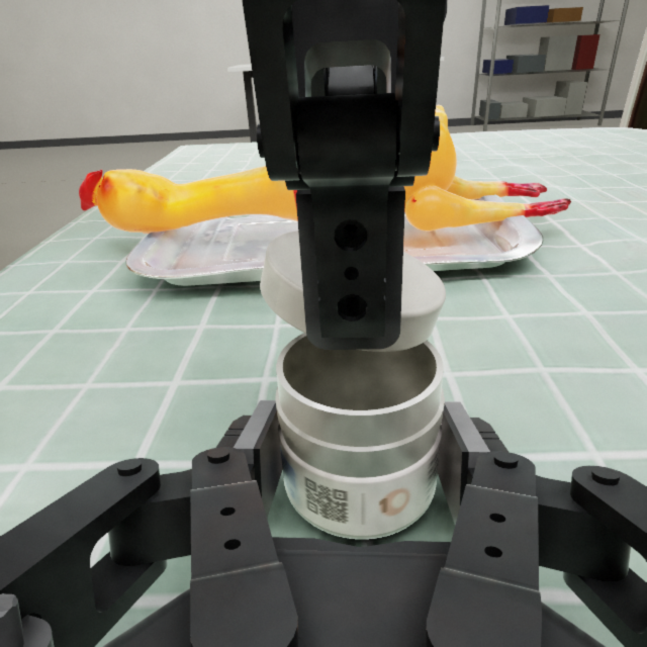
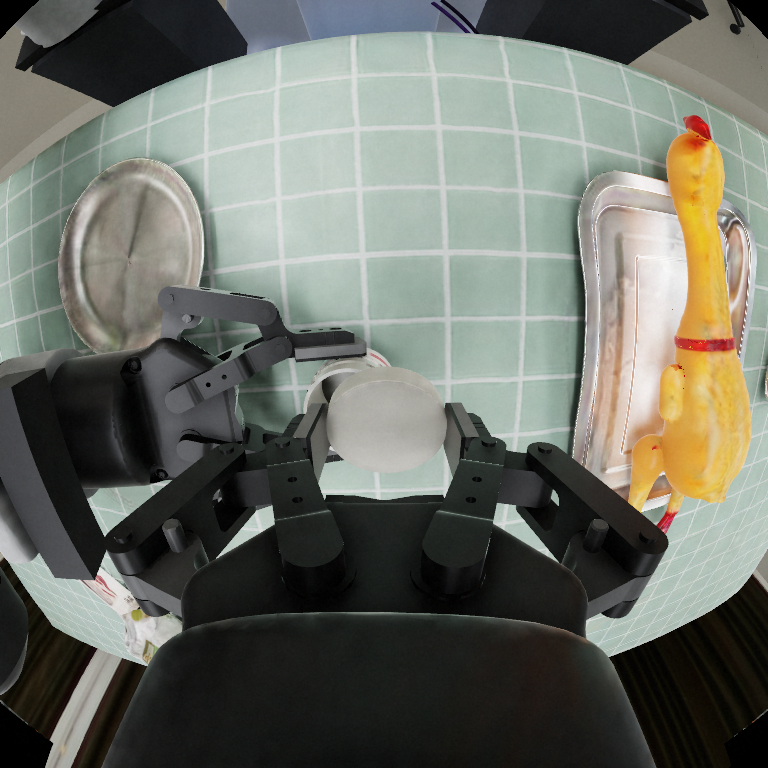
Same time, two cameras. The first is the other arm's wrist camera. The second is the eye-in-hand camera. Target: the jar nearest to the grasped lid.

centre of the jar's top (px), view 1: (358, 360)
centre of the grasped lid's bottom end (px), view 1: (347, 300)
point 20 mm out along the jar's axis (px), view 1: (357, 296)
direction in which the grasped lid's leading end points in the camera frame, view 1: [-0.22, 0.84, 0.50]
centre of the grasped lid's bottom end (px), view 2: (386, 416)
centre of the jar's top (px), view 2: (349, 413)
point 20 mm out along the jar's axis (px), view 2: (345, 431)
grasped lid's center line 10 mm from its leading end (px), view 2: (386, 430)
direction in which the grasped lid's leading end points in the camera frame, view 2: [0.01, -0.55, 0.83]
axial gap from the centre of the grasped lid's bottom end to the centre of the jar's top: 0.0098 m
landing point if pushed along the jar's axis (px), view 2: (386, 407)
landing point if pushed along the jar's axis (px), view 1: (348, 328)

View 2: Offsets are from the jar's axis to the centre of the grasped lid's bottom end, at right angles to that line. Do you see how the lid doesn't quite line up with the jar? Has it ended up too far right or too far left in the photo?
It's ended up too far right.

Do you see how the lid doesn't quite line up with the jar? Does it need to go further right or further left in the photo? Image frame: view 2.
It needs to go further left.

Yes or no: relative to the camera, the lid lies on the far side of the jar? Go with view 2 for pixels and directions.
No

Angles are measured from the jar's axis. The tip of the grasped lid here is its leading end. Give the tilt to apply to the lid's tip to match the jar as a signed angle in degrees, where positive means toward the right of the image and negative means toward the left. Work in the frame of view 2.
+2°

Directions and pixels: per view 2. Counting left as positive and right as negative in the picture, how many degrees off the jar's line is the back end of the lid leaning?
-2°

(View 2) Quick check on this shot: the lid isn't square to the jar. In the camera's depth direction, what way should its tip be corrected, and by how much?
Away from the camera, 15°

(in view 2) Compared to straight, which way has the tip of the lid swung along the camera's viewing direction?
Toward the camera
